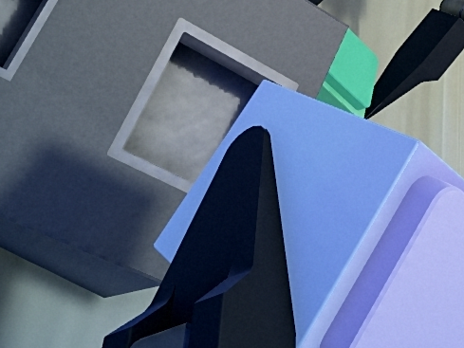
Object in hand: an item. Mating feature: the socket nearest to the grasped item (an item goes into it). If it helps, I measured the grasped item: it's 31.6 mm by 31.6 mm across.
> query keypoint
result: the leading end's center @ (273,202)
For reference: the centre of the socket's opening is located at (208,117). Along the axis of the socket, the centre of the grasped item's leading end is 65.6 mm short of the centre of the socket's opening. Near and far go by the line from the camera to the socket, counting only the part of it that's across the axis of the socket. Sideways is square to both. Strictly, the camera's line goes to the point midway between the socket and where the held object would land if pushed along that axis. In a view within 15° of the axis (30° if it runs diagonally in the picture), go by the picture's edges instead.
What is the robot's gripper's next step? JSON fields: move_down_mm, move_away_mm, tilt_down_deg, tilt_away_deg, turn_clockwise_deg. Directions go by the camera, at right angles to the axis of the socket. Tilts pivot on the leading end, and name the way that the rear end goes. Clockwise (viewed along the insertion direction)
{"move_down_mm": -12.6, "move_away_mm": 6.4, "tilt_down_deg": -7, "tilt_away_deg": -12, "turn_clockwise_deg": -6}
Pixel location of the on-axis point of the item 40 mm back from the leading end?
(435,307)
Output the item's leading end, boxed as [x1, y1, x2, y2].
[151, 78, 373, 318]
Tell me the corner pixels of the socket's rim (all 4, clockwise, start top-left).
(183,31), (287,88), (233,202), (121,149)
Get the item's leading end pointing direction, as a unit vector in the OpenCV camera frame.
[-0.56, -0.11, 0.82]
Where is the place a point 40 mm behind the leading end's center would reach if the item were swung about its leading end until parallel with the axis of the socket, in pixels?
(400,256)
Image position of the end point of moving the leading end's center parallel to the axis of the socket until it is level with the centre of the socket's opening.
(170,158)
